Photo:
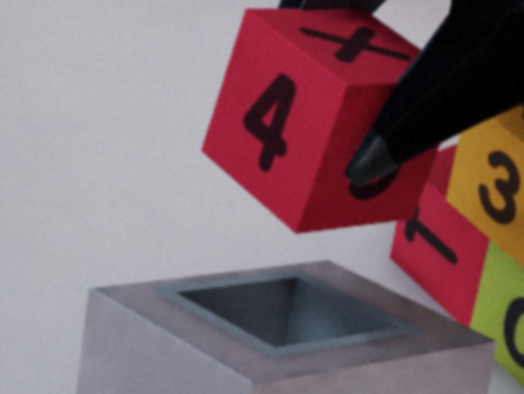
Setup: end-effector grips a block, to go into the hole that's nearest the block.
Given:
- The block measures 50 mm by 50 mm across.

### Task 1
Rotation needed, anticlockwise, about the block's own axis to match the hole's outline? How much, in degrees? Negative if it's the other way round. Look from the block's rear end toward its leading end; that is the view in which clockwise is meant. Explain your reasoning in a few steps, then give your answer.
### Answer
Across its leading end, its midline runs from (260, 146) to (356, 227)
Matched to the hole, that would run from (262, 146) to (354, 227)
So it's rolled about 2° anticlockwise
Final answer: -2

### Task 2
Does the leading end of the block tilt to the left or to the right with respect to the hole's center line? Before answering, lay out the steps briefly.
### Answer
Leading end at (307, 185)
50 mm back along its center line: (355, 44)
If it were straight, that would be at (329, 30)
The difference has a component of 27.1 px to the right
At about 3.25 px/mm, that's 27.1 / 3.25 = 8.3 mm
Its rear end leans asin(8.3 / 50) = 10° that way, so its leading end points to the left
Final answer: left

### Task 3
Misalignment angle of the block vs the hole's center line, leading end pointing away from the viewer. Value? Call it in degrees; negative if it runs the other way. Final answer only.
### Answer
11

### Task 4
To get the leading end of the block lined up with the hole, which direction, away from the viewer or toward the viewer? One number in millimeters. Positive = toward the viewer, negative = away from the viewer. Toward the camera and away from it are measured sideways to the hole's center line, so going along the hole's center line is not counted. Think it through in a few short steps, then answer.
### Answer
Leading end at (307, 185), hole at (286, 310)
Gap along the axis ≈ 41.6 mm
Pushed straight in, it lands at (288, 310)
Its miss has a component of 0.3 px toward the viewer
Scale that way ≈ 1.01 px/mm
Offset = 0.3 / 1.01 = 0.3 mm
Final answer: -0.3

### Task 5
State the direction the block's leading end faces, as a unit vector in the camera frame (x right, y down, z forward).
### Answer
[-0.31, 0.88, 0.35]
